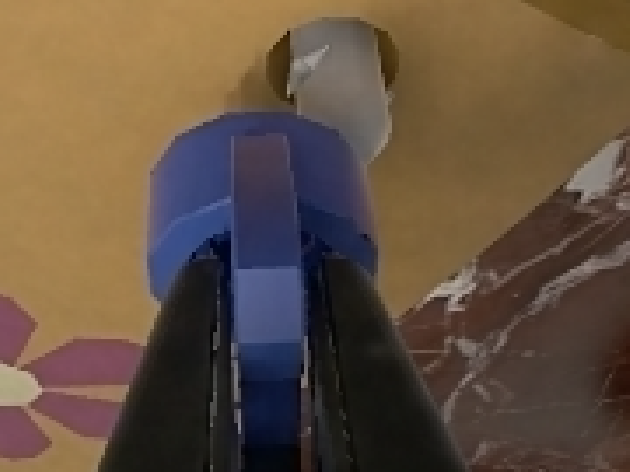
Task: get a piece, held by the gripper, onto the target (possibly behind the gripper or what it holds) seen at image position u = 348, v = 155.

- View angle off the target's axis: 49 degrees

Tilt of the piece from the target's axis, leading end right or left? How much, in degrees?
0 degrees

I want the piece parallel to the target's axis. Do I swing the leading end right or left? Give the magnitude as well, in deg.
0 degrees

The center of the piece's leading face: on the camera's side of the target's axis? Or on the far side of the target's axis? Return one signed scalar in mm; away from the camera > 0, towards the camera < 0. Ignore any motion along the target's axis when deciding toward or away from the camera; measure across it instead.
2.3

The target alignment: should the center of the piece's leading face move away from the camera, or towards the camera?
Towards

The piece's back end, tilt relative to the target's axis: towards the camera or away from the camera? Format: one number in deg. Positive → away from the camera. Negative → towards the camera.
-5
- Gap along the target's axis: 1.1 mm
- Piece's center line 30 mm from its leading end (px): [271, 431]
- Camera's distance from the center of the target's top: 11.8 cm
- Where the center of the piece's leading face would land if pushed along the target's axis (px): [258, 178]
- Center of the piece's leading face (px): [258, 185]
